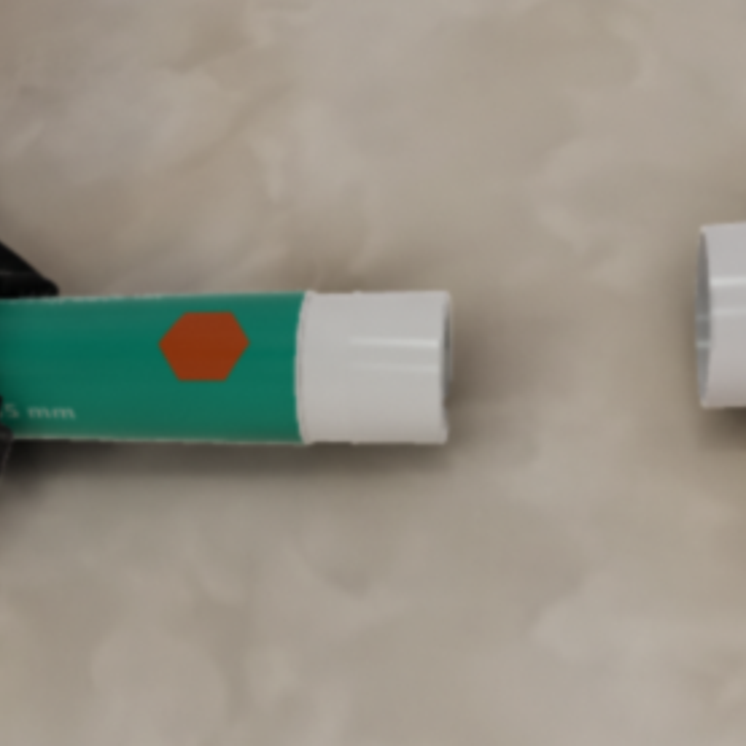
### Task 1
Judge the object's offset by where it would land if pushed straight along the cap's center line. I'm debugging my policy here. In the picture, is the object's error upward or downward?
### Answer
Downward

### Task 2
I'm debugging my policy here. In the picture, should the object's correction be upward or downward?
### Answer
Upward

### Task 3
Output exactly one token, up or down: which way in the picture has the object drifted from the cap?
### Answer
down

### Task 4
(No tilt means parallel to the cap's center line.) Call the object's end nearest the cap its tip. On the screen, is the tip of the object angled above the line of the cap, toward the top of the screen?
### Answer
No

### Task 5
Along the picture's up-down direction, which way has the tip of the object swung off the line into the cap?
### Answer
Downward

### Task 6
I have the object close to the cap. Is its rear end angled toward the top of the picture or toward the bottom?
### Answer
Top

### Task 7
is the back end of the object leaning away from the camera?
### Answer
no

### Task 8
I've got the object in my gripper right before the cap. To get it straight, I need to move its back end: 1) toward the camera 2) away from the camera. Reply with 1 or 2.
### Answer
2

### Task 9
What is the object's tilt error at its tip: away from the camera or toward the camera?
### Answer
The tip is off by 3.1° away from the camera.
